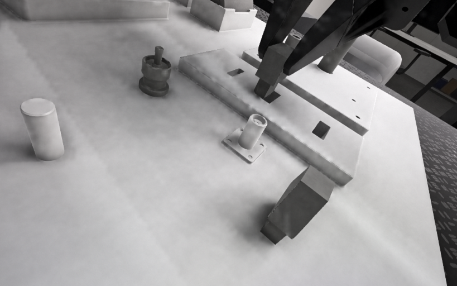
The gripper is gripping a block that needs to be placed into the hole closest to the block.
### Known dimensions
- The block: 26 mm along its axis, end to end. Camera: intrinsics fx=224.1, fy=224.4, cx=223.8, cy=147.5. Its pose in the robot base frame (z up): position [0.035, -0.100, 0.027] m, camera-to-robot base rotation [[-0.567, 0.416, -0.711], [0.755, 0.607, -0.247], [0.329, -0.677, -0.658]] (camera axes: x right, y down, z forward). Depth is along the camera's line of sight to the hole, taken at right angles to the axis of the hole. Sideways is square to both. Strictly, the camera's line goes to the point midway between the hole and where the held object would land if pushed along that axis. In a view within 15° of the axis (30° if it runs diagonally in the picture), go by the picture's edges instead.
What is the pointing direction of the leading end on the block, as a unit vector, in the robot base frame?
[-0.02, 0.00, -1.00]

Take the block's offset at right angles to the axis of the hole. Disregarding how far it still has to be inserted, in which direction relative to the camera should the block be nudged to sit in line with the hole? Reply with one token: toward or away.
away

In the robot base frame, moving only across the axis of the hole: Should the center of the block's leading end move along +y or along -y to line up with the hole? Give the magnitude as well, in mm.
+y, 3 mm

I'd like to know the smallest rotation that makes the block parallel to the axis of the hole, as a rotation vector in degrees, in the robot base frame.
[0, -1, 0]

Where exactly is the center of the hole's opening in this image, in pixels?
[268, 94]

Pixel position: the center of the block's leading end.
[263, 91]

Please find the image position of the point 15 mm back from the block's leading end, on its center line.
[275, 68]

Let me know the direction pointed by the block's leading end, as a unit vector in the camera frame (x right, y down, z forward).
[-0.32, 0.67, 0.67]

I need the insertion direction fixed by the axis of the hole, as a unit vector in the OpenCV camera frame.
[-0.33, 0.68, 0.66]

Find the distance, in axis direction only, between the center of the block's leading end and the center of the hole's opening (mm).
2 mm

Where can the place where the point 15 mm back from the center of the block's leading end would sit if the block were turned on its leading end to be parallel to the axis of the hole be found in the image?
[275, 68]

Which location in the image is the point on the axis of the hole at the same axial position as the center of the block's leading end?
[270, 92]

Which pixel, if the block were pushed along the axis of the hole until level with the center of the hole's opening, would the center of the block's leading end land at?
[262, 93]
